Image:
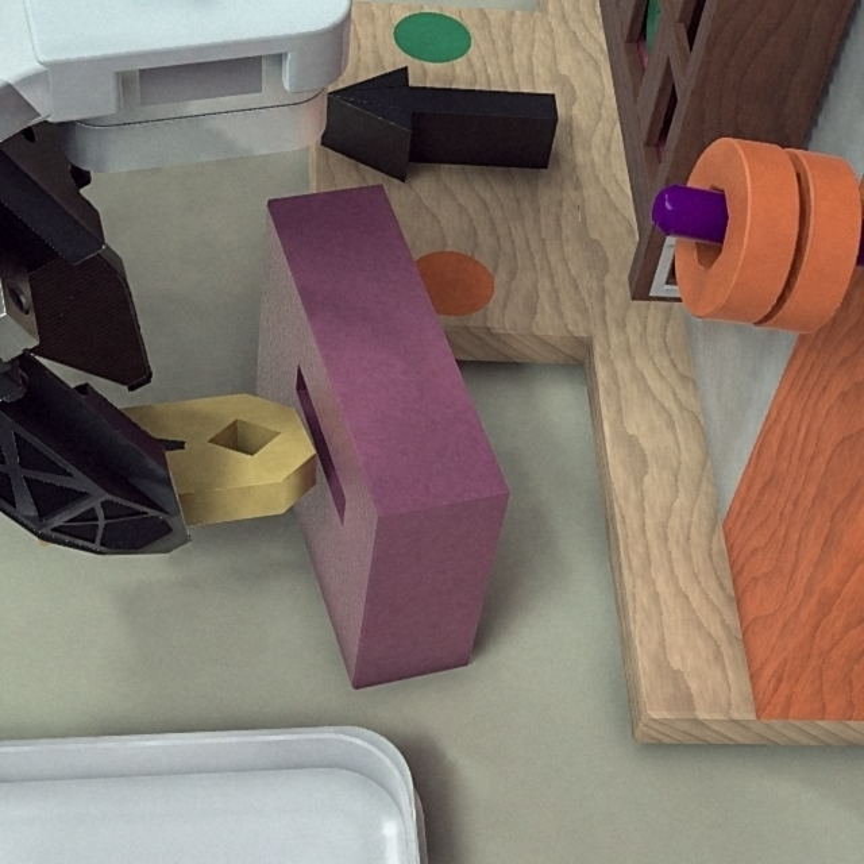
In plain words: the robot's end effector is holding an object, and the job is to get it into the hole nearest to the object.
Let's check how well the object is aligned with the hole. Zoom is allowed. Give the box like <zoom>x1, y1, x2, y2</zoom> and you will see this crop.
<zoom>80, 260, 400, 580</zoom>
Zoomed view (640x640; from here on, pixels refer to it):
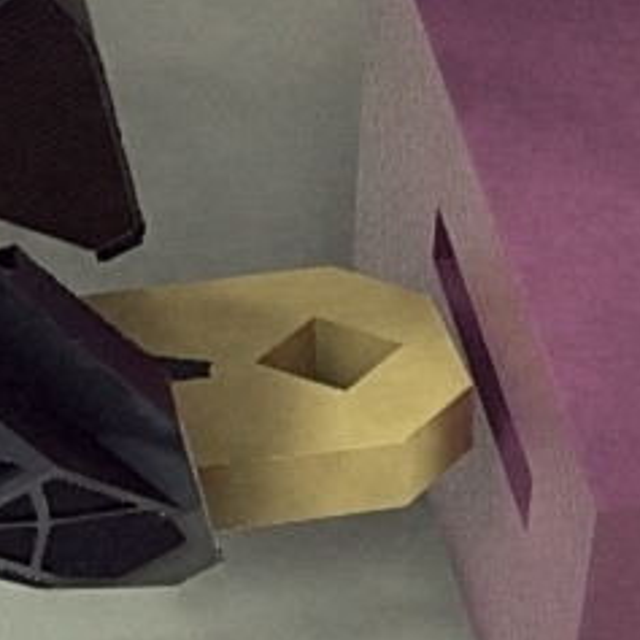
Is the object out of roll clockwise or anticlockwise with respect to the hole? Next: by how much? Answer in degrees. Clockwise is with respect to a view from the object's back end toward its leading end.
Anticlockwise, 21 degrees
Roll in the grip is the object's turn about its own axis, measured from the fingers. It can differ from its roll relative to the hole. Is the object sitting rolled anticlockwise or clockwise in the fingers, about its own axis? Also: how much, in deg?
Anticlockwise, 21 degrees
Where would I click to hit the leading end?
[453, 371]
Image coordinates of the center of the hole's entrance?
[480, 365]
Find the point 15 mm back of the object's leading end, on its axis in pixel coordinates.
[311, 389]
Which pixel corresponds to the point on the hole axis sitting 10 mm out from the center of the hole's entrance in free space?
[387, 381]
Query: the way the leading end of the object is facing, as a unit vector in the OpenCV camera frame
[0.96, -0.12, 0.26]
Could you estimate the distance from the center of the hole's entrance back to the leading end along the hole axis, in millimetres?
2.9 mm
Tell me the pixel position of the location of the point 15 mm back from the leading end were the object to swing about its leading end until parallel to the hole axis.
[312, 396]
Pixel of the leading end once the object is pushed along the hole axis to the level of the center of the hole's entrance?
[480, 366]
